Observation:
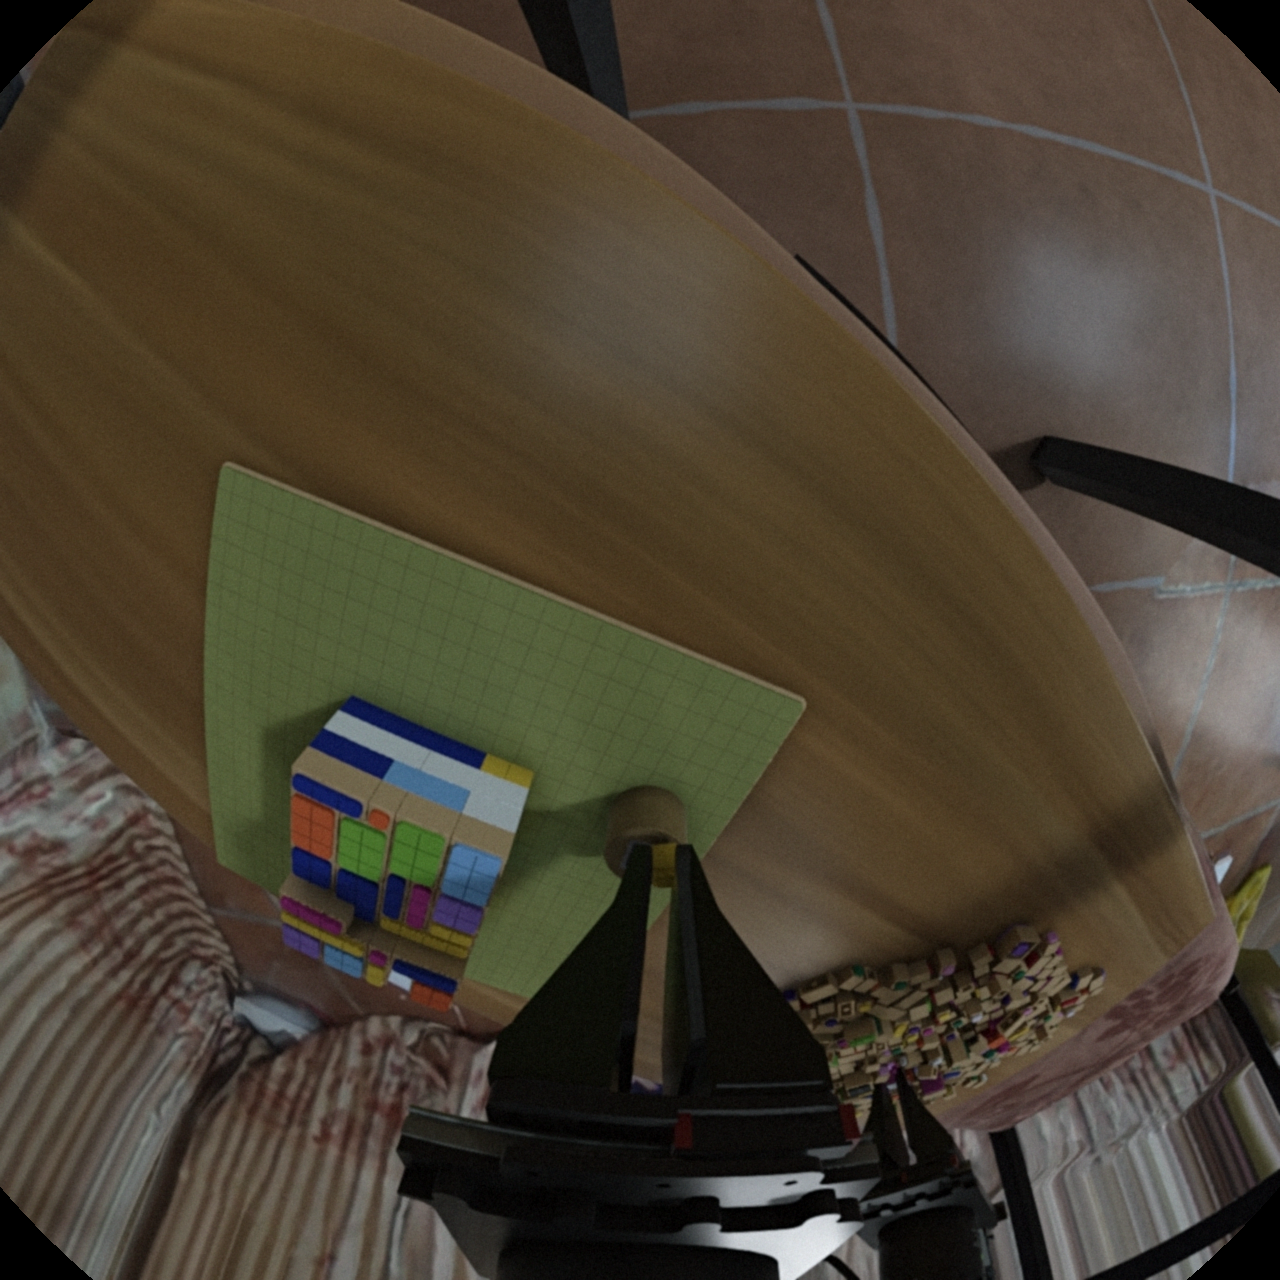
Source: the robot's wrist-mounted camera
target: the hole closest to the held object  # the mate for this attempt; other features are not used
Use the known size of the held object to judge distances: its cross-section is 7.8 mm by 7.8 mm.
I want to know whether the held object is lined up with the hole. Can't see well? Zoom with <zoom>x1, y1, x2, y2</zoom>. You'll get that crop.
<zoom>590, 780, 730, 920</zoom>
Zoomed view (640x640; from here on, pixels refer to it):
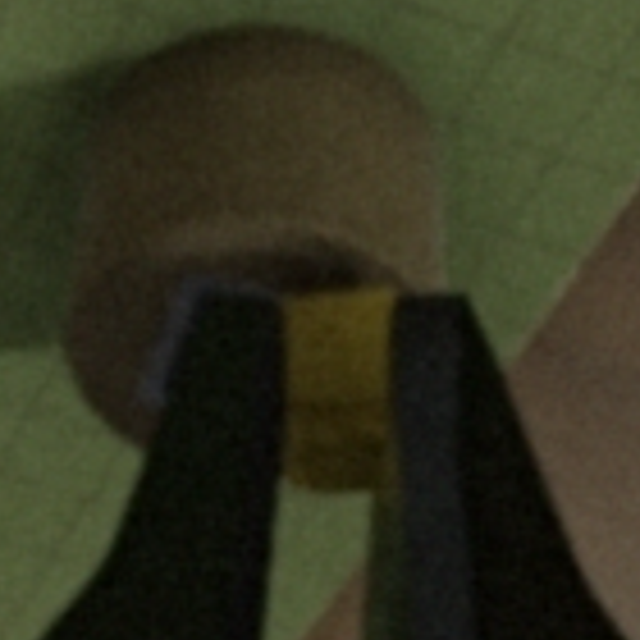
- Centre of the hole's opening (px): (254, 358)
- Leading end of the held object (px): (345, 335)
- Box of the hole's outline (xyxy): [157, 289, 353, 424]
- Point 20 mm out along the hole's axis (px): (243, 591)
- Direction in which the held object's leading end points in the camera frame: [0.05, -0.41, 0.91]
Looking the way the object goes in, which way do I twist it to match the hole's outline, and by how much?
Clockwise, 26°
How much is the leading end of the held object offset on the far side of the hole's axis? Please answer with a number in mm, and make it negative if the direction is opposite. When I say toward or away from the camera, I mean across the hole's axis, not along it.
-4.6
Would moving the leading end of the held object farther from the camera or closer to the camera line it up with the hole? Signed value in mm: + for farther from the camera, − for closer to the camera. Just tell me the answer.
4.6
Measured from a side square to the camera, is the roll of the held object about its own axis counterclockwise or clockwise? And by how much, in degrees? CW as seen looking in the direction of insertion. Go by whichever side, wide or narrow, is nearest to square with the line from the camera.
Counterclockwise, 10°
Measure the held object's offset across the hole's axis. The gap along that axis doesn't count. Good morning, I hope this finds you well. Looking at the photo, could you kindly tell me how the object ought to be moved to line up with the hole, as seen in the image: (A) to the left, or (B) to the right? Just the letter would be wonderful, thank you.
A
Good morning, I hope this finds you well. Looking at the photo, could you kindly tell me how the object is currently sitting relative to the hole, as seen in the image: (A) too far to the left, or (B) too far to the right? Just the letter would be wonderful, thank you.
B
